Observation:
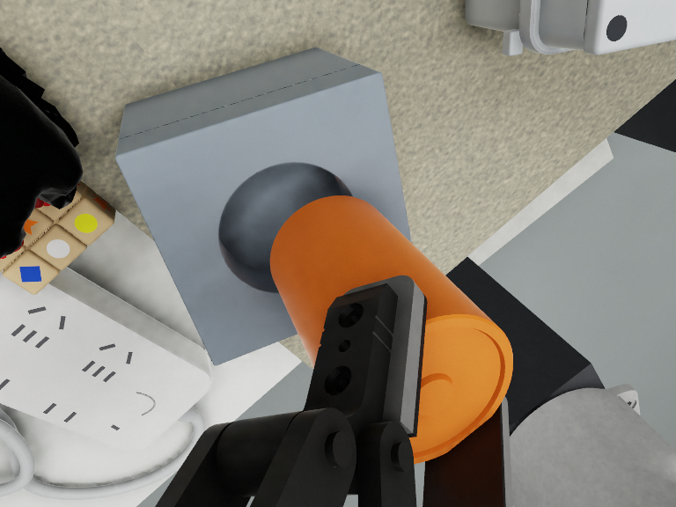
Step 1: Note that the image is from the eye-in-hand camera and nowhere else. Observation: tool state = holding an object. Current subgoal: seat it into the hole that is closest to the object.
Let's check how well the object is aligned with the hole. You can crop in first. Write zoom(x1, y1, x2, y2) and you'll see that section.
zoom(110, 137, 480, 507)
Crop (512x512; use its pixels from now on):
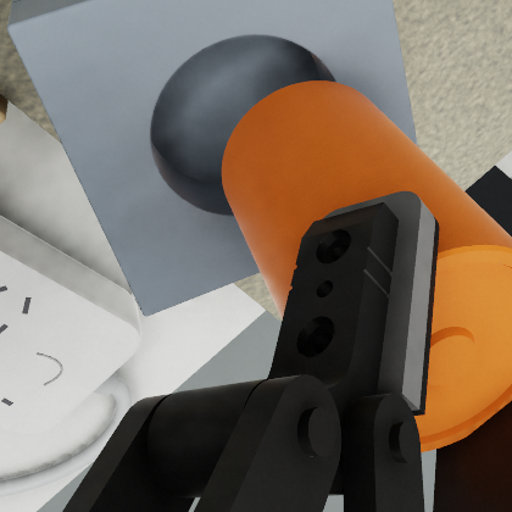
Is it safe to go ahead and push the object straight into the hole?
No. Shift the object 15 mm left and 11 mm up in the image. Then guide it straight in.
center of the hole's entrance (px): (250, 130)
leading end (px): (307, 162)
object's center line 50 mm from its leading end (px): (379, 264)
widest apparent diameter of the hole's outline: 197 px
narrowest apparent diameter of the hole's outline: 174 px
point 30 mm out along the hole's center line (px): (281, 183)
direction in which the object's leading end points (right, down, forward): [-0.33, -0.45, 0.83]
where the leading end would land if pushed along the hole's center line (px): (304, 158)
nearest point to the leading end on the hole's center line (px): (253, 134)
